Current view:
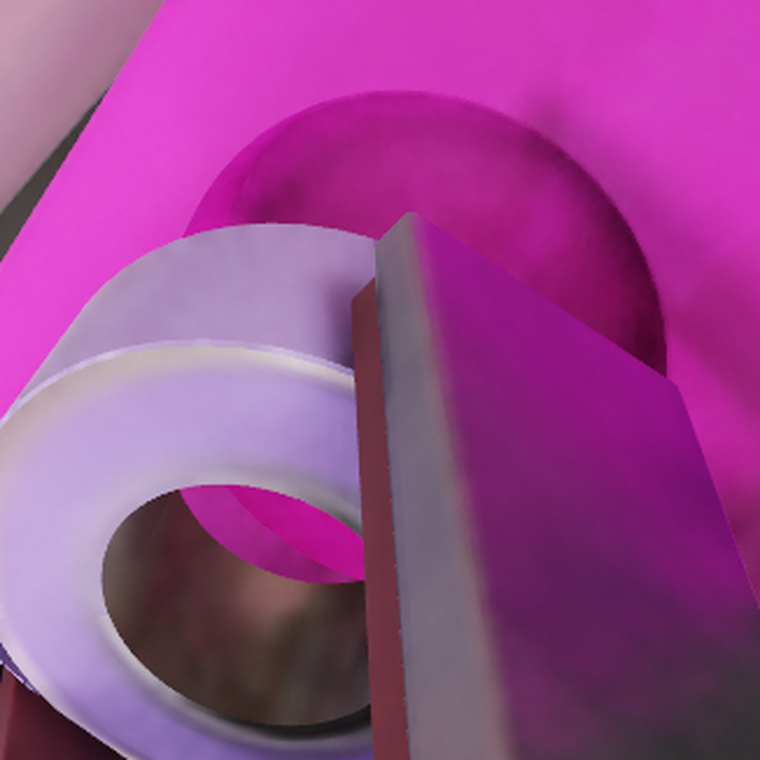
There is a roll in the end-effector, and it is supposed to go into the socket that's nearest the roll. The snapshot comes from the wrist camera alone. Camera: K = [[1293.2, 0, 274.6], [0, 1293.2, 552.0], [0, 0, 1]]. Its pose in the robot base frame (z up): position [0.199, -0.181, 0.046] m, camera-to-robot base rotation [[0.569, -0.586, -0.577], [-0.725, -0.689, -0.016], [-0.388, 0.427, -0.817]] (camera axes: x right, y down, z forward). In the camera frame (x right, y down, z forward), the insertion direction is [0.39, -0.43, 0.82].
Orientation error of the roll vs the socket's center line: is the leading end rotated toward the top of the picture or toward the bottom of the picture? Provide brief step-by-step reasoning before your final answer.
Leading end at x=287, y=477
10 mm back along its center line: x=256, y=553
If it were straight, that would be at x=236, y=527
The difference has a component of 24.2 px toward the bottom of the picture
At about 11.79 px/mm, that's 24.2 / 11.79 = 2.1 mm
Its rear end leans asin(2.1 / 10) = 12° that way, so its leading end points toward the top of the picture
=> Up
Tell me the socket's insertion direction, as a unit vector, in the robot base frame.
[0.00, 0.00, -1.00]
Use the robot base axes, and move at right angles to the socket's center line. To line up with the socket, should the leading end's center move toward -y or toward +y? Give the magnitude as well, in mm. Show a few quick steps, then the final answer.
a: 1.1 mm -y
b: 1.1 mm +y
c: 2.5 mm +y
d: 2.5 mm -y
Move to the right ≈ 0.9 mm, along [0.62, -0.79, 0.00]
Move toward the bottom of the picture ≈ -3.0 mm, along [-0.79, -0.62, 0.00]
y: 0.9 × -0.79 + -3.0 × -0.62 = 1.1 mm
=> b
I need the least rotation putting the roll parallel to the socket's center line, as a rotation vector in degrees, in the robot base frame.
[-14, 4, 0]
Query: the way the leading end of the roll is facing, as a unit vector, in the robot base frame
[0.07, 0.24, -0.97]
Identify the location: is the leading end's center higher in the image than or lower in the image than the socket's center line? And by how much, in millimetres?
3.0 mm lower
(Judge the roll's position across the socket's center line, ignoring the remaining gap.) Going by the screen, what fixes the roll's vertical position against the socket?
Bring it higher
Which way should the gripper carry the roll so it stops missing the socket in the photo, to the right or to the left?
It should carry it to the right.
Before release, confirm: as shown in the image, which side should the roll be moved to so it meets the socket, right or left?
Right
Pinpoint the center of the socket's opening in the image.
x=382, y=362
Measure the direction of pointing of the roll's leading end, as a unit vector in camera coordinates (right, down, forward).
[0.24, -0.62, 0.75]
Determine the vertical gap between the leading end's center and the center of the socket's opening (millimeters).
21.3
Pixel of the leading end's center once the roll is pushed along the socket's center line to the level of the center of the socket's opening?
x=372, y=392
